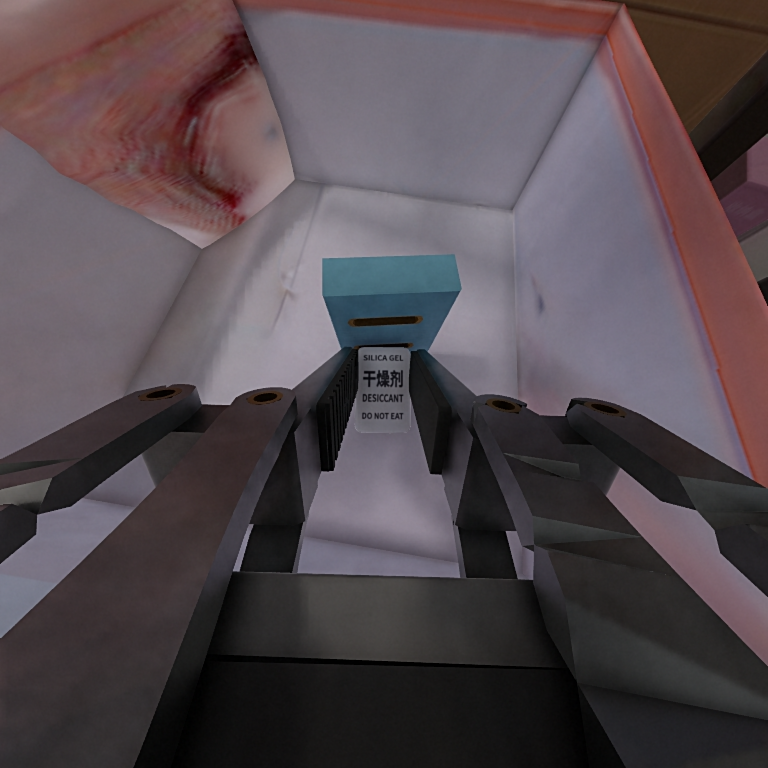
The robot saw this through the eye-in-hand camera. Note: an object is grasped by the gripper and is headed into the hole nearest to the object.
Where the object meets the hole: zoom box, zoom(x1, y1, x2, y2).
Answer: zoom(310, 310, 460, 460)
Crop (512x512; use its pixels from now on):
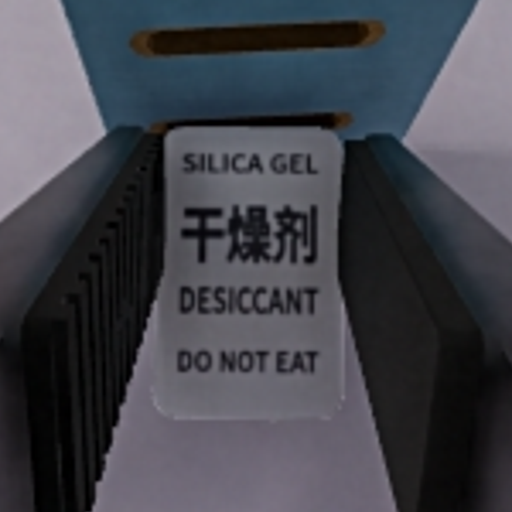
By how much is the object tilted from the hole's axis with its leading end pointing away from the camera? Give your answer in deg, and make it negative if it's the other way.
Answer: -8
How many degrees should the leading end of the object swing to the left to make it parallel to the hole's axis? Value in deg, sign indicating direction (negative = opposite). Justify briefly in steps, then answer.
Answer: Leading end at [251, 126]
30 mm back along its center line: [248, 317]
If it were straight, that would be at [266, 313]
The difference has a component of 18.6 px to the left
At about 6.71 px/mm, that's 18.6 / 6.71 = 2.8 mm
Its rear end leans asin(2.8 / 30) = 5° that way, so its leading end points to the right
Answer: 5
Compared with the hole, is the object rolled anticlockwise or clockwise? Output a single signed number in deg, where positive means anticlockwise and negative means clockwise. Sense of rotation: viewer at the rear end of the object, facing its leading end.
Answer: 3
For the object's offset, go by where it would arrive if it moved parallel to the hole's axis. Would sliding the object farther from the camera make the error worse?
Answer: No
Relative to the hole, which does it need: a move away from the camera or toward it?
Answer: away
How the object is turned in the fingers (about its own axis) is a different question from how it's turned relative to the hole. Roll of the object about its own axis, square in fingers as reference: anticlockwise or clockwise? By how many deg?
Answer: Anticlockwise, 1°
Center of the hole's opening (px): [251, 125]
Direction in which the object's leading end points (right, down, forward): [0.01, -0.99, 0.14]
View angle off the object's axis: 72°
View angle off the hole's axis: 65°
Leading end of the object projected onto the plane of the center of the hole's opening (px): [249, 109]
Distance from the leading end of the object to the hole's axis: 5.9 mm
